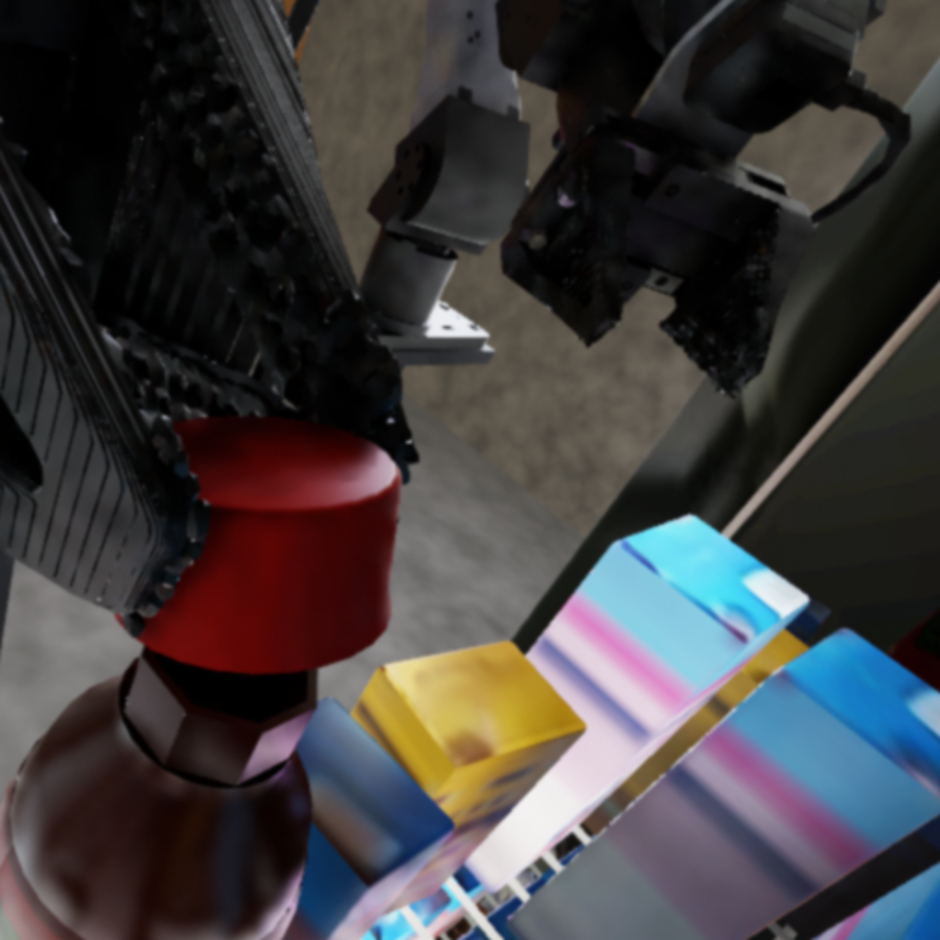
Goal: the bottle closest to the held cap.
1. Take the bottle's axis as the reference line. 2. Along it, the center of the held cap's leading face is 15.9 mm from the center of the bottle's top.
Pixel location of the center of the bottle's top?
(236, 656)

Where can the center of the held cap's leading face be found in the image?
(251, 592)

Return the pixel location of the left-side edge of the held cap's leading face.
(118, 573)

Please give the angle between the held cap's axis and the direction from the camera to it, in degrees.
61 deg

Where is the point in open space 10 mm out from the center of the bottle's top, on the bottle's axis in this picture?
(260, 601)

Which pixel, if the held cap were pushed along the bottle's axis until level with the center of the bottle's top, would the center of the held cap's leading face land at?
(211, 686)

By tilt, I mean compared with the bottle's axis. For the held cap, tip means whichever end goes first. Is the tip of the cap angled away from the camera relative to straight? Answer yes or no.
no

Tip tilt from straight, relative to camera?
7° toward the camera.

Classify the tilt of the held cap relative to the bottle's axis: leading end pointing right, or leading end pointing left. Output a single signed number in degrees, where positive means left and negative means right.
-17

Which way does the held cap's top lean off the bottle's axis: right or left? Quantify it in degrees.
Left, 17 deg

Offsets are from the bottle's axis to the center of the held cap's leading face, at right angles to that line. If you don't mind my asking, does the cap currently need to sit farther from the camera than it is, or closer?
farther

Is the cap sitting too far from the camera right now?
No
